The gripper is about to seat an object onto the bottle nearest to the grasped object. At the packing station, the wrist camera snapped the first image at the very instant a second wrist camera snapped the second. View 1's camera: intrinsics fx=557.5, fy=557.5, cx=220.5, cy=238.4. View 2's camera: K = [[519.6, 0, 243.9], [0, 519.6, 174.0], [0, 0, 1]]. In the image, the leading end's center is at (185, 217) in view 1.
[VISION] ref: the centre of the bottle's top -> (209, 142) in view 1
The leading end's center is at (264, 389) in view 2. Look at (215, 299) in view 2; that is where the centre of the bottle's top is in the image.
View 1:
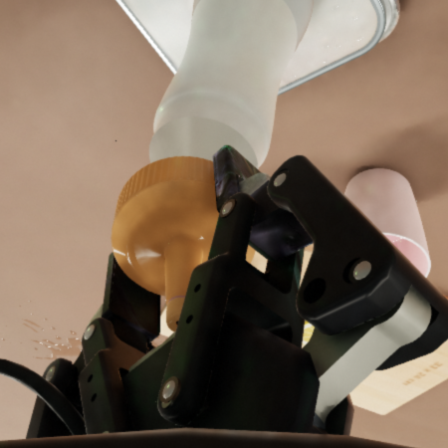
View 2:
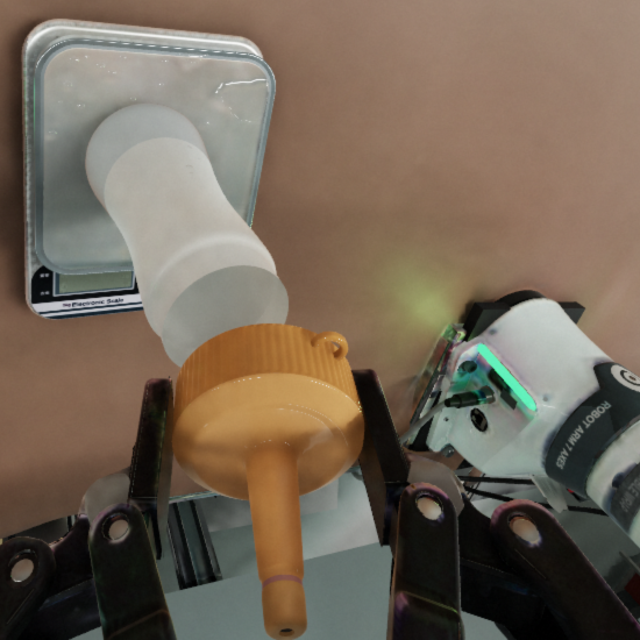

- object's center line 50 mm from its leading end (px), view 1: (181, 303)
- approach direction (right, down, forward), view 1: [0.18, -0.74, 0.65]
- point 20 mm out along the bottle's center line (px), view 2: (233, 334)
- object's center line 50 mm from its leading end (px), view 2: (281, 579)
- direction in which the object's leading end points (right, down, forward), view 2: [-0.04, -0.46, 0.89]
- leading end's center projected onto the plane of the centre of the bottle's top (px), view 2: (218, 297)
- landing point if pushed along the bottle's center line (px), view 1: (208, 144)
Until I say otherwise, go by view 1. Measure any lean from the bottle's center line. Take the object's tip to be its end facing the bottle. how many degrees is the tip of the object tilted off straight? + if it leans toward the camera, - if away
-16°
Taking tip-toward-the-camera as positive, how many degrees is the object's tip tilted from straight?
-16 degrees
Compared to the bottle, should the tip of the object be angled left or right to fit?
Right.
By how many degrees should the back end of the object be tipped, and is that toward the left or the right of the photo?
8°, toward the left.
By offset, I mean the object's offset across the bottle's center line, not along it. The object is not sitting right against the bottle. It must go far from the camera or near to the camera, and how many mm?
Near to the camera, by 1.1 mm.
